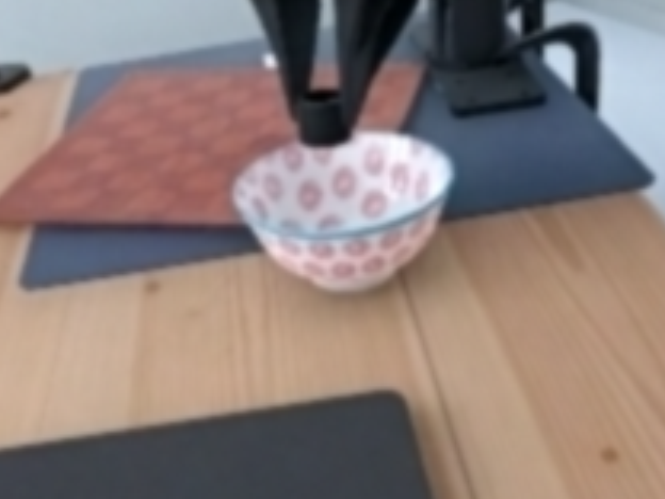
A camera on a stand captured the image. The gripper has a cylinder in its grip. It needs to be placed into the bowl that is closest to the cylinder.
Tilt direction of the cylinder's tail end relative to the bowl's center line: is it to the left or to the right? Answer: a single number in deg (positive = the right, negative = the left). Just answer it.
4

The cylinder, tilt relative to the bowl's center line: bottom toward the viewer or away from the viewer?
toward

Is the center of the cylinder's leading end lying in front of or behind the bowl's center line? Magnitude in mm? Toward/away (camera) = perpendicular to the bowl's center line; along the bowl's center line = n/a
Hard to tell from this view: probably between 0.0 mm and 17.0 mm behind. A closer look or another angle would help.

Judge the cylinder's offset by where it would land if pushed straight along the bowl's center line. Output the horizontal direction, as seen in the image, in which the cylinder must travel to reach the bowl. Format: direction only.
right

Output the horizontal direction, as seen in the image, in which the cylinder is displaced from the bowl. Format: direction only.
left

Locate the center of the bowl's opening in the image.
[342, 178]

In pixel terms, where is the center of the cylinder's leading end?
[325, 140]

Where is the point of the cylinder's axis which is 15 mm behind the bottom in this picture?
[323, 113]

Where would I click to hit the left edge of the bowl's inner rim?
[238, 191]

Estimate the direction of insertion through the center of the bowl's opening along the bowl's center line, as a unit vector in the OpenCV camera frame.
[0.14, 0.82, 0.55]

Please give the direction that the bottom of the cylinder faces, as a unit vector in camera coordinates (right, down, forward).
[0.08, 0.88, 0.46]

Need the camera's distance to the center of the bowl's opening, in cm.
52.2 cm

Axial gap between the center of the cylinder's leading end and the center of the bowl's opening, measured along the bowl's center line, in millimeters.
21.9 mm

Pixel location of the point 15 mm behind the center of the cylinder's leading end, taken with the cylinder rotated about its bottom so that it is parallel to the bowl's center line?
[322, 114]

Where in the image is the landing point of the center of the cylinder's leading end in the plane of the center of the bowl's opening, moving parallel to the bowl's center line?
[330, 176]

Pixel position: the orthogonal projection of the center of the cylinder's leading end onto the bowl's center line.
[337, 141]
